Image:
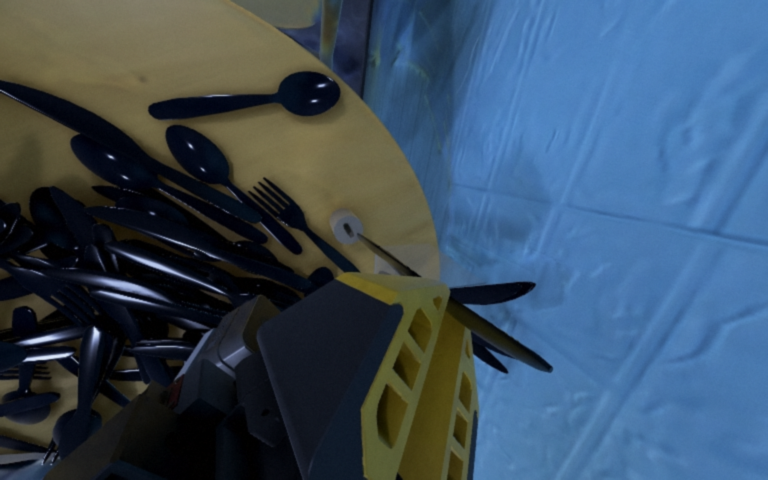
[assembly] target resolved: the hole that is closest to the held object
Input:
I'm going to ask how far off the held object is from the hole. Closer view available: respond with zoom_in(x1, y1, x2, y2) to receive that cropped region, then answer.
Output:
zoom_in(300, 190, 400, 290)
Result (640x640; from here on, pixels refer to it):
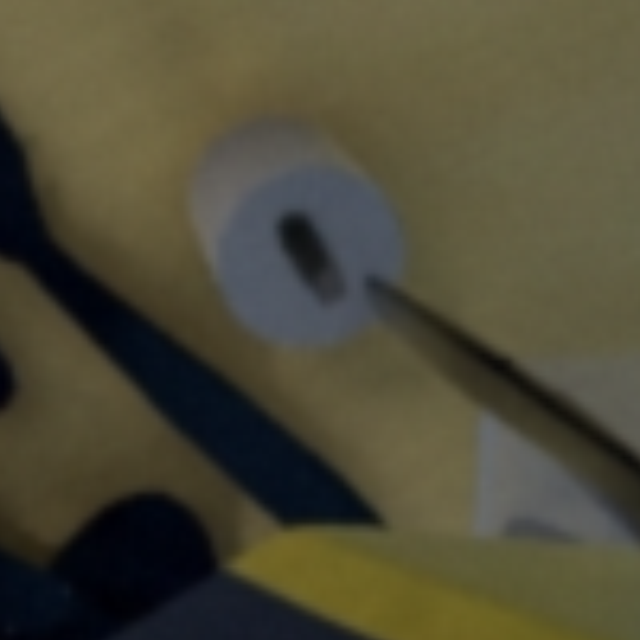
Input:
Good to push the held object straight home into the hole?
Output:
Not yet. Tilt the held object's tail end 5.7° left and 4.0° down in the image, pivoting on its leading end. Move the held object 6.5 mm left and 2.6 mm up in the image. Then guide it straight in.
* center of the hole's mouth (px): (312, 259)
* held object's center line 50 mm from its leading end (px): (520, 406)
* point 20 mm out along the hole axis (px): (339, 302)
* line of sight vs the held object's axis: 22.7°
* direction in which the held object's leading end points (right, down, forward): [-0.41, -0.24, 0.88]
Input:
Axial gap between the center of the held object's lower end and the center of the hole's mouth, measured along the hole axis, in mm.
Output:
Unclear at this size: about 6 to 29 mm. A closer look would settle it.
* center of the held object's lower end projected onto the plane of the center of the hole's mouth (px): (357, 271)
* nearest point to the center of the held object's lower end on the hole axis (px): (329, 286)
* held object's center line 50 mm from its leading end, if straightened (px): (477, 443)
